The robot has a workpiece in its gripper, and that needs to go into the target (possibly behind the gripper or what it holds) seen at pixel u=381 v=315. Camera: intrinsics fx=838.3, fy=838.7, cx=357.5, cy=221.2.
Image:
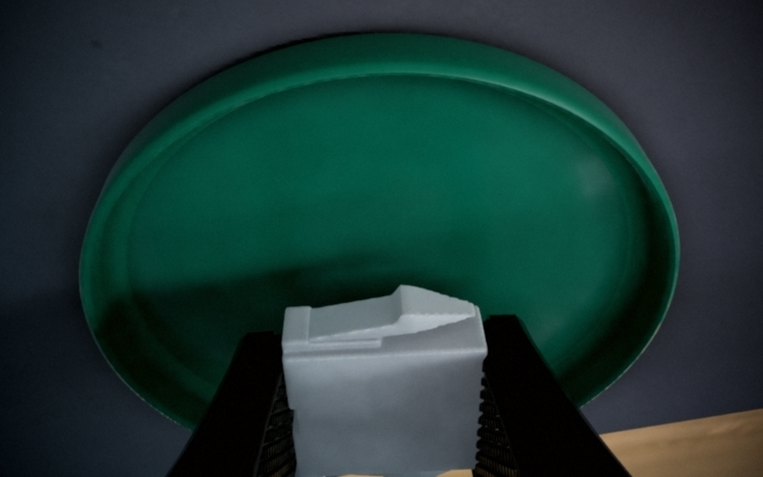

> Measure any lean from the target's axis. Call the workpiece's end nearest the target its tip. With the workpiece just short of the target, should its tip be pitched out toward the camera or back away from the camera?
Out toward the camera

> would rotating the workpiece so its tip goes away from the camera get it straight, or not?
no

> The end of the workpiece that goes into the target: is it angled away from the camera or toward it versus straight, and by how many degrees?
Away from the camera, 12°

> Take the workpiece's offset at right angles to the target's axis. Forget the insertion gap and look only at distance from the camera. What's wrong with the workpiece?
Too far from the camera.

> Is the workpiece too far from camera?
Yes
